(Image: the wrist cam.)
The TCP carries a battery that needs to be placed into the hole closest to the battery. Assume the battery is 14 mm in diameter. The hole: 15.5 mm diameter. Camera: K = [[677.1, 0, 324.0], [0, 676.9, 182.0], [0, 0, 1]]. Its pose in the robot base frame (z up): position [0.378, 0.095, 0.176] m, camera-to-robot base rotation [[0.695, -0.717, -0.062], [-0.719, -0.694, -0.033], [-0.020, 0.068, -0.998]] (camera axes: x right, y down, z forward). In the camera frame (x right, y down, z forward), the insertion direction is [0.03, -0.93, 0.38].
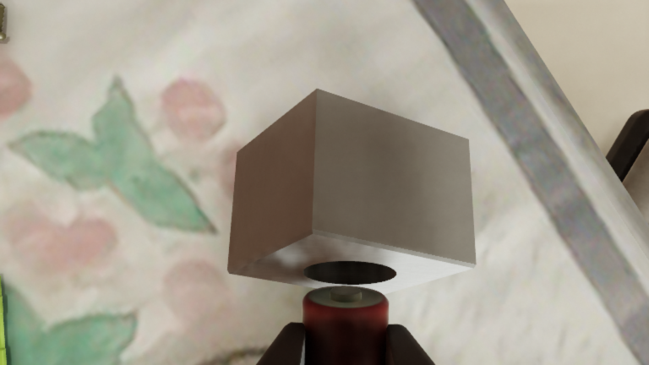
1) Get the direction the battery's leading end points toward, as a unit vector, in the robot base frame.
[0.73, 0.68, 0.06]
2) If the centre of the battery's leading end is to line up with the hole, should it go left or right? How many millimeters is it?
right, 0.6 mm
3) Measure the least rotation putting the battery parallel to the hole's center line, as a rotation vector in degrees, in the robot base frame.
[-20, 21, 0]
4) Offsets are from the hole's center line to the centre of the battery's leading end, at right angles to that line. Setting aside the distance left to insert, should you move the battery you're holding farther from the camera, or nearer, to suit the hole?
Farther
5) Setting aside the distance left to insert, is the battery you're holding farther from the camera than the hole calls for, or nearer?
Nearer
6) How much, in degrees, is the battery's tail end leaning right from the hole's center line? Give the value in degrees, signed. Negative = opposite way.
0
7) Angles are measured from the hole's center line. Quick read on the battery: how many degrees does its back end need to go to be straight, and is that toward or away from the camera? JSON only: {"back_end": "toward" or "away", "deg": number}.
{"back_end": "toward", "deg": 29}
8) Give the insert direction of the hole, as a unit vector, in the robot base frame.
[0.66, 0.61, -0.44]
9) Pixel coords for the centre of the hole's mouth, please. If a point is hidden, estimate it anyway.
[349, 273]
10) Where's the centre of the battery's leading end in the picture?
[345, 289]
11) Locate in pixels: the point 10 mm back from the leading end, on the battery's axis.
[344, 348]
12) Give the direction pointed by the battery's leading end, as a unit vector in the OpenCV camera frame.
[0.02, -0.99, -0.12]
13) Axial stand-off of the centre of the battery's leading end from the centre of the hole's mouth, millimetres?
3.0 mm
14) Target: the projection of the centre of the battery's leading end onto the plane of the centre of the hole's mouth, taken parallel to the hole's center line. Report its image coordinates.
[346, 271]
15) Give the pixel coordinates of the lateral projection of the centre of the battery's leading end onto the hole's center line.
[349, 291]
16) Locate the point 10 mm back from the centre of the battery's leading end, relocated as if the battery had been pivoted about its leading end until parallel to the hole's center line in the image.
[344, 352]
